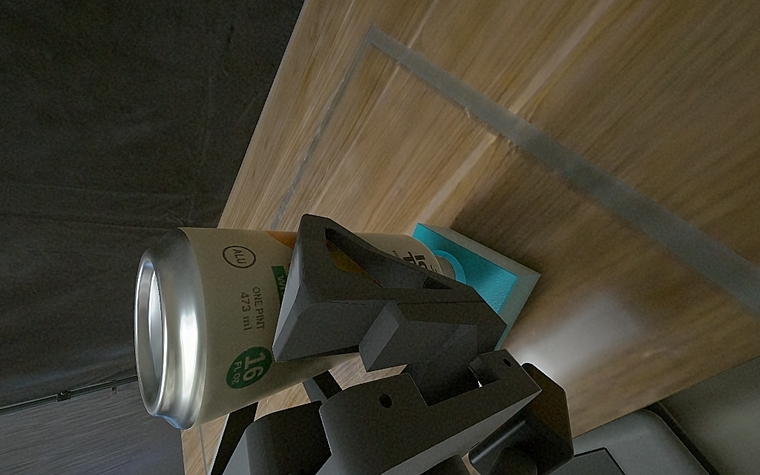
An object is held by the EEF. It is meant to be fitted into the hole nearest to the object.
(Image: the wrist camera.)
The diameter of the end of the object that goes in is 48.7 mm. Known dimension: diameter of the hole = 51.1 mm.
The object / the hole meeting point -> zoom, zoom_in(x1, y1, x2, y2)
zoom_in(210, 100, 540, 430)
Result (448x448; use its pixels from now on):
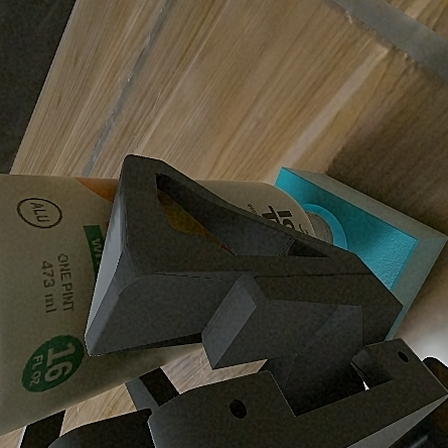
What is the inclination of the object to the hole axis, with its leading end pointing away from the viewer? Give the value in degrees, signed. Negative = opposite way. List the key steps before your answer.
Leading end at (308, 239)
50 mm back along its center line: (256, 248)
If it were straight, that would be at (254, 242)
The difference has a component of 1.7 px toward the viewer
At about 1.54 px/mm, that's 1.7 / 1.54 = 1.1 mm
Its tail end leans asin(1.1 / 50) = 1° that way, so its leading end points away from the viewer
Answer: 1
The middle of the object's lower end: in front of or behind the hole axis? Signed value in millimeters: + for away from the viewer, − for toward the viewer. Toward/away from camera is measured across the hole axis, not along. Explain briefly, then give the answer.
Leading end at (308, 239), hole at (307, 246)
Gap along the axis ≈ 3.2 mm
Pushed straight in, it lands at (311, 239)
Its miss has a component of 4.0 px toward the viewer
Scale that way ≈ 1.43 px/mm
Offset = 4.0 / 1.43 = 2.8 mm
Answer: -2.8
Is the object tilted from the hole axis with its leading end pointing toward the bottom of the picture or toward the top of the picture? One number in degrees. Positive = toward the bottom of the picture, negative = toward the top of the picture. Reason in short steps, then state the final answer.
Leading end at (308, 239)
50 mm back along its center line: (256, 248)
If it were straight, that would be at (254, 242)
The difference has a component of 6.1 px toward the bottom of the picture
At about 2.03 px/mm, that's 6.1 / 2.03 = 3.0 mm
Its tail end leans asin(3.0 / 50) = 3° that way, so its leading end points toward the top of the picture
Answer: -3
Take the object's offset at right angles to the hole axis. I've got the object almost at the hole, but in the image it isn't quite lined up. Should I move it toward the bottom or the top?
bottom
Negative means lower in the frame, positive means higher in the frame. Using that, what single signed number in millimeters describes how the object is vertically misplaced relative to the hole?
+4.2 mm
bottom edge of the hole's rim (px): (312, 289)
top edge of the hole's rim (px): (303, 204)
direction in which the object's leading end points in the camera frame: [0.67, 0.01, 0.75]
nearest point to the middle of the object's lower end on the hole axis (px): (305, 246)
